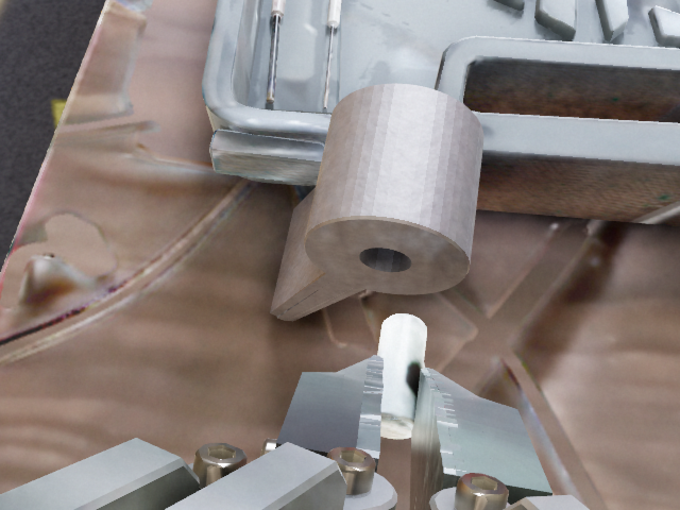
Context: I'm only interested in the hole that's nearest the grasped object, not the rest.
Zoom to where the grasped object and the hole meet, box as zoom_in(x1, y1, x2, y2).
zoom_in(280, 170, 620, 510)
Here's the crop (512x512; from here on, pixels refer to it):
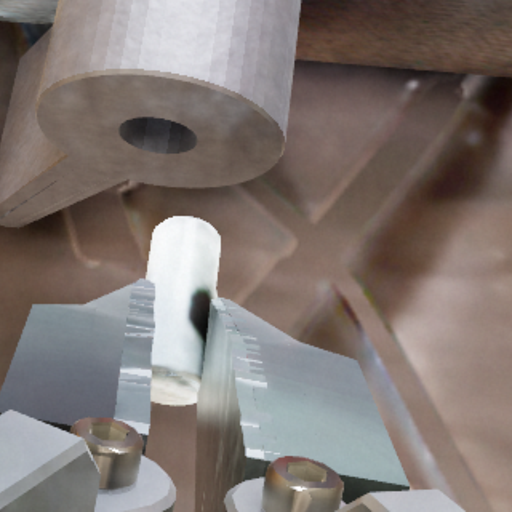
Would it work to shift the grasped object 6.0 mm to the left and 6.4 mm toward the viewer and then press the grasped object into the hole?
No. That move goes the wrong way. Swing the grasped object's rear end 11.4° away from the viewer, pivoting on its leading end. Shift the grasped object 6.0 mm to the left and 6.4 mm away from the viewer. Then push it straight in.
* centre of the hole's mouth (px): x=157, y=136
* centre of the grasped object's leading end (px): x=187, y=232
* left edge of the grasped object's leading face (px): x=153, y=227
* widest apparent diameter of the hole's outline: 80 px
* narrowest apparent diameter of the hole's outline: 35 px
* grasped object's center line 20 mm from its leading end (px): x=169, y=370
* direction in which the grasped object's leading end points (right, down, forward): [0.16, -0.78, 0.60]
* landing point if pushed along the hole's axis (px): x=203, y=122
